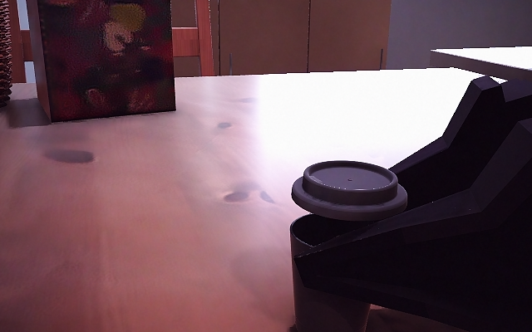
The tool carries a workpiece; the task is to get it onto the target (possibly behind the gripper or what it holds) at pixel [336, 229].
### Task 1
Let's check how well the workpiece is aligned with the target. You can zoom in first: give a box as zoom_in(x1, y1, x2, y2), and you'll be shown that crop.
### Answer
zoom_in(190, 102, 420, 332)
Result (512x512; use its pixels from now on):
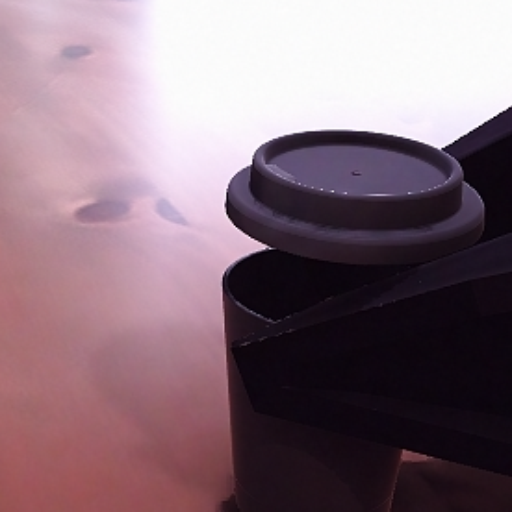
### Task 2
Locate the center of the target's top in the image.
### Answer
x=326, y=284
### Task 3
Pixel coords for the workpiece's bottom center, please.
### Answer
x=352, y=213
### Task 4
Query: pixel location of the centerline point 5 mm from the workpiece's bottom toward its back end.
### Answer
x=355, y=180
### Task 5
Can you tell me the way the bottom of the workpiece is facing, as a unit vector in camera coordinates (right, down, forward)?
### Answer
[-0.03, 0.95, 0.32]
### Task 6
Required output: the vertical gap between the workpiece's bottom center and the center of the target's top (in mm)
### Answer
12
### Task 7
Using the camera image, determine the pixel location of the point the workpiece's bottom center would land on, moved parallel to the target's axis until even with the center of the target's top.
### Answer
x=347, y=286
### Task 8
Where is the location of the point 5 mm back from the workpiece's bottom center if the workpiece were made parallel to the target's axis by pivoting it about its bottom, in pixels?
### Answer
x=354, y=180
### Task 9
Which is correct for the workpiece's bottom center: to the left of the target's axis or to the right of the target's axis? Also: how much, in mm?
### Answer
3 mm right
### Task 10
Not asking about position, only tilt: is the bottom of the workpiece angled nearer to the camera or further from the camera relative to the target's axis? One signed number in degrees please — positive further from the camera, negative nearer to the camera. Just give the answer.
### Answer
0
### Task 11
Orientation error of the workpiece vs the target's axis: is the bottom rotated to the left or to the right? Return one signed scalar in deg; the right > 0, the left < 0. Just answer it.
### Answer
-1
